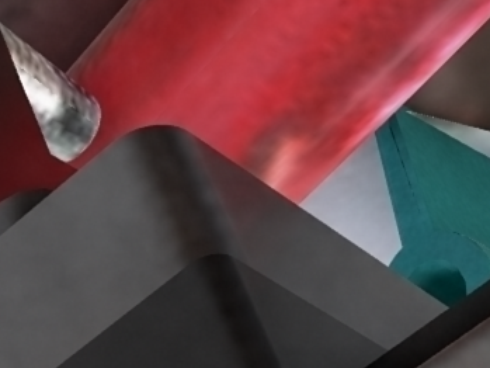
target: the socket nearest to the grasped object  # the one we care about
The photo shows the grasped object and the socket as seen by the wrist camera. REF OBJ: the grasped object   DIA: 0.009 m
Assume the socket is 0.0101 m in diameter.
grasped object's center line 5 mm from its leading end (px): [42, 107]
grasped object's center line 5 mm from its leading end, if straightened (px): [37, 114]

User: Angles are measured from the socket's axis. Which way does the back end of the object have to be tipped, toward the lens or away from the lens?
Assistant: Away from the lens
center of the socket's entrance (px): [433, 297]
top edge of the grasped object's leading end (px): [94, 96]
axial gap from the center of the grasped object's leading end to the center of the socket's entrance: 58.4 mm
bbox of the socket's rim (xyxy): [402, 259, 466, 336]

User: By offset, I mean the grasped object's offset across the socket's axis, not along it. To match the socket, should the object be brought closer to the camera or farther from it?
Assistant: Closer

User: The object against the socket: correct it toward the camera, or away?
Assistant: toward the camera

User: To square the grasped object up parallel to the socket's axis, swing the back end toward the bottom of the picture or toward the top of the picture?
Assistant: down

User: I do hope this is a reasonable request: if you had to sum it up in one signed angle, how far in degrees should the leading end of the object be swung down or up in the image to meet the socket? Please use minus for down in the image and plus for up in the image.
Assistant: +10°
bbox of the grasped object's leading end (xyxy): [43, 96, 103, 166]
